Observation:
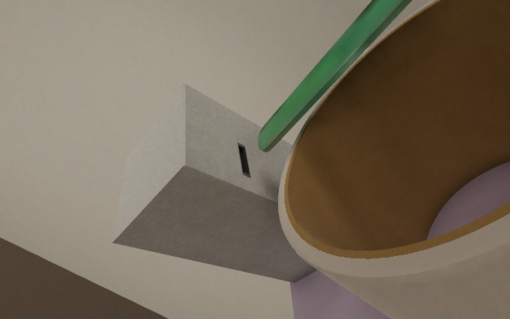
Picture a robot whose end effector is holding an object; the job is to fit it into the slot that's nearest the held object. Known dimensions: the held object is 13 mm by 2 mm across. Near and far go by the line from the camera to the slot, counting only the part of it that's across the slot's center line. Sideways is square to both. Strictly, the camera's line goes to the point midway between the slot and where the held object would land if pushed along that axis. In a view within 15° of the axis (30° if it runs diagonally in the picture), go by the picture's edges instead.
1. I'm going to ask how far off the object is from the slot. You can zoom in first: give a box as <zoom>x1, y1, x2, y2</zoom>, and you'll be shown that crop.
<zoom>210, 30, 400, 220</zoom>
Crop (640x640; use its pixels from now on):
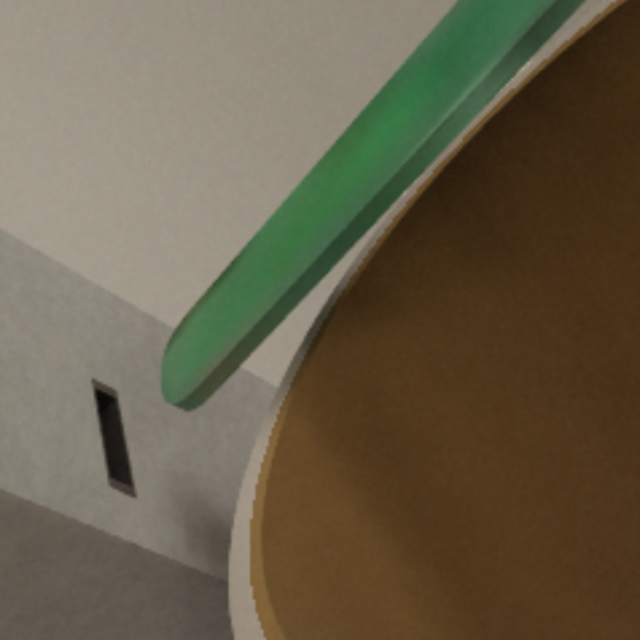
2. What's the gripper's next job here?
Tilt the object's back end 4 degrees toward the bottom of the picture and 5 degrees further from the camera, pivoting on its leading end. Roll it 7 degrees anticlockwise, as seen from its back end. Then push it straight in.
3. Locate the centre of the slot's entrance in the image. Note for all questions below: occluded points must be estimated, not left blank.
[113, 435]
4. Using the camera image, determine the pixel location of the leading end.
[168, 387]
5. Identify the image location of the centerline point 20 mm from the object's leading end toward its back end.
[282, 260]
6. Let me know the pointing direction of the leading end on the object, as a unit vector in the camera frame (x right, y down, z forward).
[-0.57, 0.61, 0.55]
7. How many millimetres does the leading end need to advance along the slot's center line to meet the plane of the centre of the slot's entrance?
9 mm
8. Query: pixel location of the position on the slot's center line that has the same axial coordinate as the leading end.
[165, 386]
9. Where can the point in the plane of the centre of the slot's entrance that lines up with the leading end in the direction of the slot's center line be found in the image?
[115, 435]
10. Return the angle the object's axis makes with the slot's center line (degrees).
6 degrees
